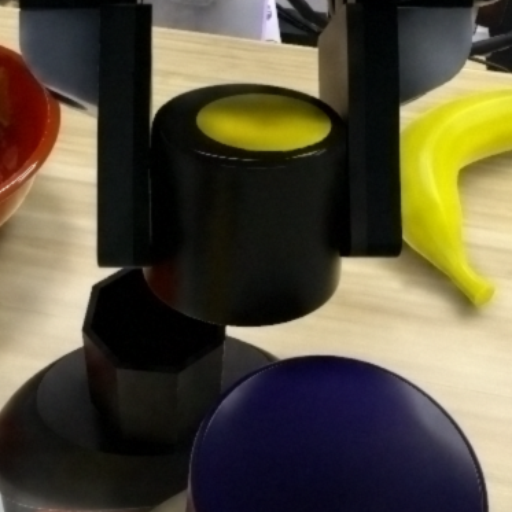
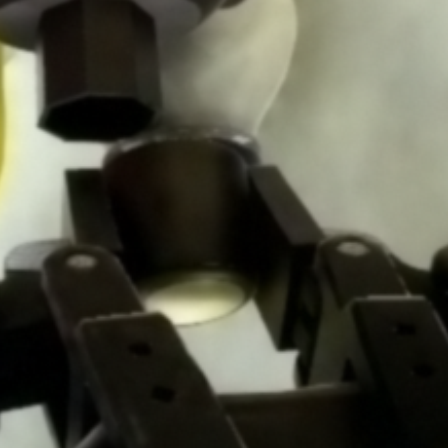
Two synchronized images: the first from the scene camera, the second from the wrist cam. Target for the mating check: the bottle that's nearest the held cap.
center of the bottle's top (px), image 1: (156, 313)
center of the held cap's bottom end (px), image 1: (241, 265)
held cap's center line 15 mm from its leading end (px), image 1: (245, 185)
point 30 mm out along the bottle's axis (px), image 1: (154, 186)
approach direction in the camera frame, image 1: [-0.02, 0.70, 0.71]
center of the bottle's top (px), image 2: (99, 119)
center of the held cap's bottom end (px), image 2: (170, 183)
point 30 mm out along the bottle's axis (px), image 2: (105, 260)
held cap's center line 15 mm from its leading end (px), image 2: (178, 248)
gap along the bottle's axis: 14 mm
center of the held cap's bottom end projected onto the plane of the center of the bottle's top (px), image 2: (164, 121)
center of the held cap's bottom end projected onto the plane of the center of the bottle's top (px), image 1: (236, 319)
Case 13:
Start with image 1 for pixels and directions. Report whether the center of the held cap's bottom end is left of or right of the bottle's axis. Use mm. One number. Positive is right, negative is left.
+14
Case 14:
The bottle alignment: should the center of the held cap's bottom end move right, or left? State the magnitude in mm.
14 mm left
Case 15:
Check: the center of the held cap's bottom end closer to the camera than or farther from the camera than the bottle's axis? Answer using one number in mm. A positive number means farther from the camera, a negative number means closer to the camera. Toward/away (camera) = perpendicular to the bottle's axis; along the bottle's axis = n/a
-1
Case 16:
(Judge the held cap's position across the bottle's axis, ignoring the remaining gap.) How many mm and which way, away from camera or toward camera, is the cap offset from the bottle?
1 mm toward the camera.
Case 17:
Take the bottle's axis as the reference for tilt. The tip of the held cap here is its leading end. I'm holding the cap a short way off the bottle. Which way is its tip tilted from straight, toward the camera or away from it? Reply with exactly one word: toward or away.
toward
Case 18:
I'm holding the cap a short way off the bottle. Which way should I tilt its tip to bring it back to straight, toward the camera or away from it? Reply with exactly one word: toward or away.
away
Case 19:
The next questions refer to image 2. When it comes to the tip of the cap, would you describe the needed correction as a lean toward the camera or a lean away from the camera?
Toward
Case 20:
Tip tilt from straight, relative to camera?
13° away from the camera.
